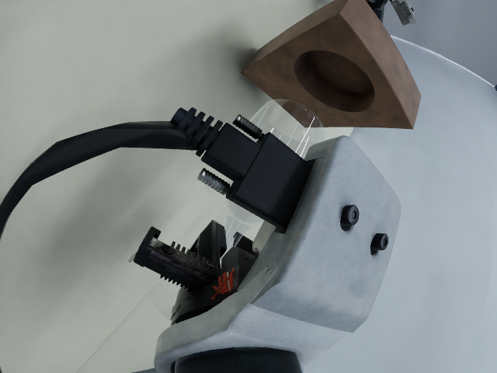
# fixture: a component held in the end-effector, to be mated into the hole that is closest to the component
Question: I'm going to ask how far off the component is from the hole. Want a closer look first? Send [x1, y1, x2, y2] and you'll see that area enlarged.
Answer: [160, 0, 430, 270]
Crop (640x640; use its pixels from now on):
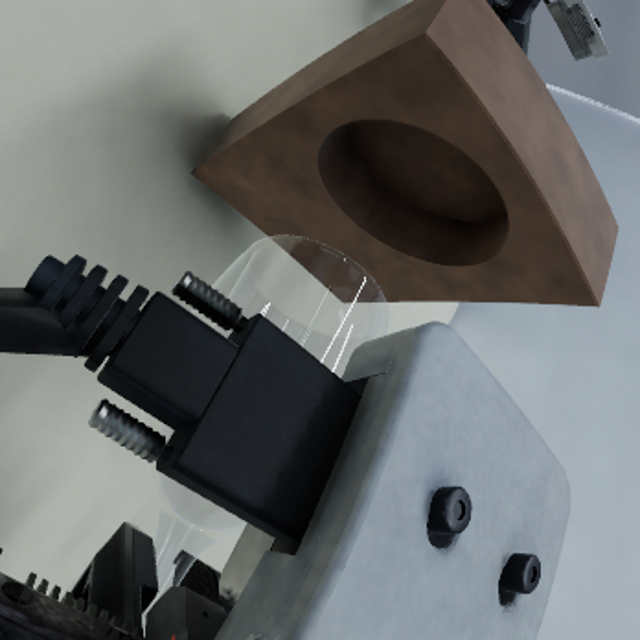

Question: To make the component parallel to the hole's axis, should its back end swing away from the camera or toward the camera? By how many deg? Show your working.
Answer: If it were straight, the component would be seen about 67° from end-on
It's seen about 57° from end-on
Its back end leans 67 - 57 = 10° toward the camera, so its leading end points away from the camera
Final answer: away, 10 degrees

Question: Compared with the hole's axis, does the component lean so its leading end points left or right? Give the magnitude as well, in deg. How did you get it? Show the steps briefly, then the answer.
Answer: Leading end at (315, 291)
50 mm back along its center line: (254, 403)
If it were straight, that would be at (248, 406)
The difference has a component of 4.1 px right
At about 2.93 px/mm, that's 4.1 / 2.93 = 1.4 mm
Its back end leans asin(1.4 / 50) = 2° that way, so its leading end points left
Final answer: left, 2 degrees

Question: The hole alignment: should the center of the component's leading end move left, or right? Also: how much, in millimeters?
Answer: right, 13.5 mm

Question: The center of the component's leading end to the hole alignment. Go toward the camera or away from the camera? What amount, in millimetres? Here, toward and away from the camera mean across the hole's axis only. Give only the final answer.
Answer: toward, 32.4 mm

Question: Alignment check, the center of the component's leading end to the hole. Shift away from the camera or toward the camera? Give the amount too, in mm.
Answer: toward, 32.4 mm

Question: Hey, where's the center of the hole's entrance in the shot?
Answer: (410, 199)

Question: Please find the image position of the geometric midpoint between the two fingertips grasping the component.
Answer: (155, 544)

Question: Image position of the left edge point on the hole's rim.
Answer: (318, 150)

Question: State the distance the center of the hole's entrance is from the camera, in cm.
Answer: 18.0 cm

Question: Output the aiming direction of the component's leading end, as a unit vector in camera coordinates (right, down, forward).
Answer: [0.48, -0.85, 0.21]

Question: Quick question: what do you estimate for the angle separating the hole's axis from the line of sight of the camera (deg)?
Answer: 53 degrees

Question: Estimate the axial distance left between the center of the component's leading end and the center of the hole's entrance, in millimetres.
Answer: 34.3 mm

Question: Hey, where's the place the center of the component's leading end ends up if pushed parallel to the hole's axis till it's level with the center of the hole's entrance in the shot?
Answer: (354, 223)
